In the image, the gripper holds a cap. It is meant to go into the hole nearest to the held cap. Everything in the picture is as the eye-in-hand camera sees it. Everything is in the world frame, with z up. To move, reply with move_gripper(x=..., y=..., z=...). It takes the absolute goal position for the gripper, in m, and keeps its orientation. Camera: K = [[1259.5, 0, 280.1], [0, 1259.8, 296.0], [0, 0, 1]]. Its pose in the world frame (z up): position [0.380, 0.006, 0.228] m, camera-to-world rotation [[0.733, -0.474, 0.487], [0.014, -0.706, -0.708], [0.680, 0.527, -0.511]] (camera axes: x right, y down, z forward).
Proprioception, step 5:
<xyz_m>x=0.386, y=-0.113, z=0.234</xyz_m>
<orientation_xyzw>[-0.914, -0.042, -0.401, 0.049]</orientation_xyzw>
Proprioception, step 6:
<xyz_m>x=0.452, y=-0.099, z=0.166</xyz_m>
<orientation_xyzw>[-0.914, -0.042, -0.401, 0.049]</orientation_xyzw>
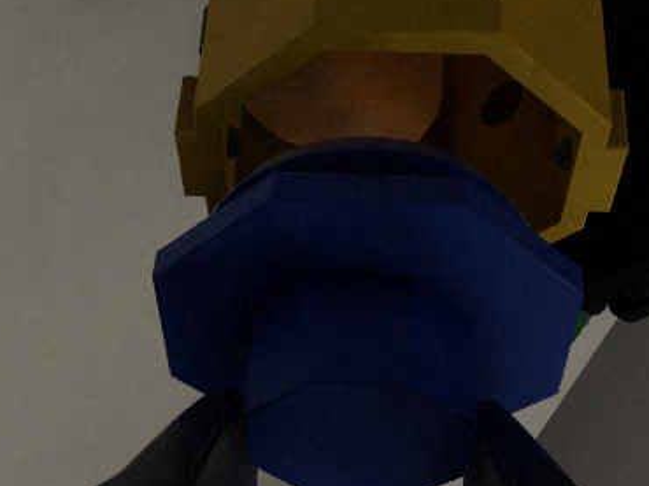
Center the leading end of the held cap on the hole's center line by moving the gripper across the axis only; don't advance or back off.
move_gripper(x=0.453, y=-0.092, z=0.169)
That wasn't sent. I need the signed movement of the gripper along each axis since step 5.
x=0.066, y=0.014, z=-0.068
